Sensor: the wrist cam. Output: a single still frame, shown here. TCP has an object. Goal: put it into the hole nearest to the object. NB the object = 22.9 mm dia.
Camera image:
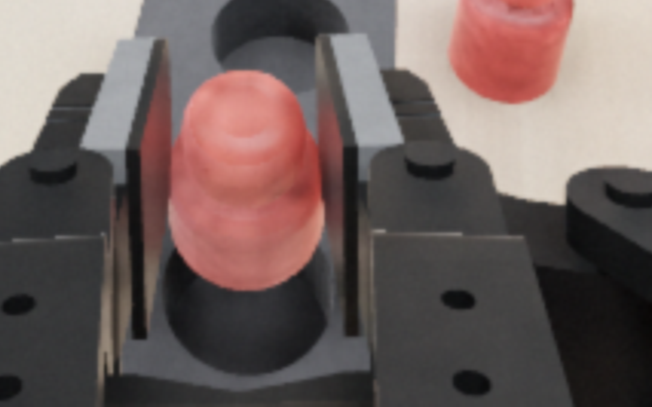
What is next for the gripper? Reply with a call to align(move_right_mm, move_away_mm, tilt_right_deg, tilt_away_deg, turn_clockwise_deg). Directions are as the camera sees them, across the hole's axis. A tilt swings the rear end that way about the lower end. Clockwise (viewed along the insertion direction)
align(0.1, 3.0, 1, 5, 0)
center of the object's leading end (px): (246, 214)
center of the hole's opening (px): (247, 286)
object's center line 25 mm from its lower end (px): (243, 128)
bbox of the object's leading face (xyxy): [169, 143, 323, 292]
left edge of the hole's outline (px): (162, 286)
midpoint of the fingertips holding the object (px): (243, 124)
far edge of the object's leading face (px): (245, 143)
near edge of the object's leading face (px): (247, 292)
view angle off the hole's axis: 27°
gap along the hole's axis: 27 mm
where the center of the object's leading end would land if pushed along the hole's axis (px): (247, 304)
